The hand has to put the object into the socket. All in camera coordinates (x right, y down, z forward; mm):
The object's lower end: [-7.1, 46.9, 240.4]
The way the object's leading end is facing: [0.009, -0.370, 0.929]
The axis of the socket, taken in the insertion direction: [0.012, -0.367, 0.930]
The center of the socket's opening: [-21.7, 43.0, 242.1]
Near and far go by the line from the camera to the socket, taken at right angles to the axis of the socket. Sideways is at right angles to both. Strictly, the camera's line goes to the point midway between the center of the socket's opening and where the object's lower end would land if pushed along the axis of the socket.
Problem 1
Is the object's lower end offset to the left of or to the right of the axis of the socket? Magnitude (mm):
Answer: 15 mm right

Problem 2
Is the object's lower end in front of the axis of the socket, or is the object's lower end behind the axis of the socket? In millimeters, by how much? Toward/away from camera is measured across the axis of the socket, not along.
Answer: 1 mm behind

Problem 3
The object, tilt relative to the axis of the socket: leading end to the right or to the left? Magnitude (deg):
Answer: 0.2° left
